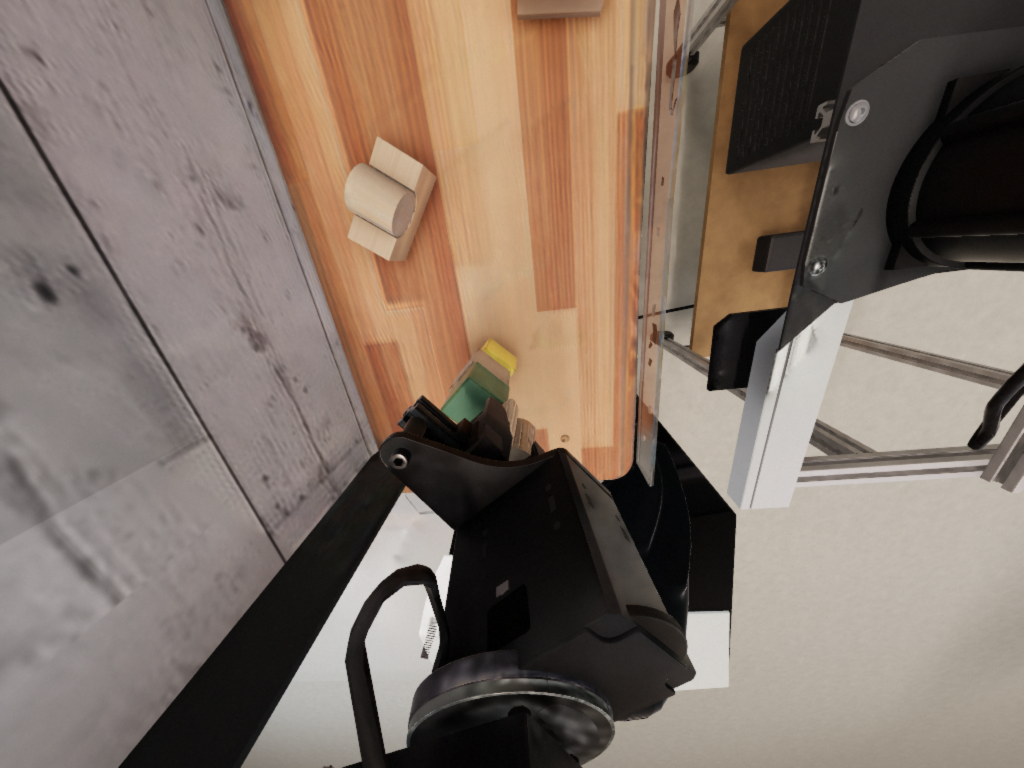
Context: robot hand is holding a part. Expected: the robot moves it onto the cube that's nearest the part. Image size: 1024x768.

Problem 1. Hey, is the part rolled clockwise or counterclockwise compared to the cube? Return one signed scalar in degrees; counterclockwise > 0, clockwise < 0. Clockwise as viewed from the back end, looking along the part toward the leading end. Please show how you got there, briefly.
Across its leading end, its midline runs from (489, 430) to (524, 413)
Matched to the cube, that would run from (493, 434) to (520, 409)
So it's rolled about 16° clockwise
Final answer: -16
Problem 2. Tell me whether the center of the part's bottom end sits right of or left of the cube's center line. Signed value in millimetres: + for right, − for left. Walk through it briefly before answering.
Leading end at (506, 421), cube at (473, 409)
Gap along the axis ≈ 6.6 mm
Pushed straight on, it lands at (507, 416)
Its miss has a component of 34.6 px right
Scale that way ≈ 1.73 px/mm
Offset = 34.6 / 1.73 = 20.0 mm
Final answer: +20.0
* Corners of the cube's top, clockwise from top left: (468, 376), (508, 407), (477, 439), (438, 411)
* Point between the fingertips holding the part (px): (502, 433)
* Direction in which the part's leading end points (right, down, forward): [0.11, -0.49, 0.87]
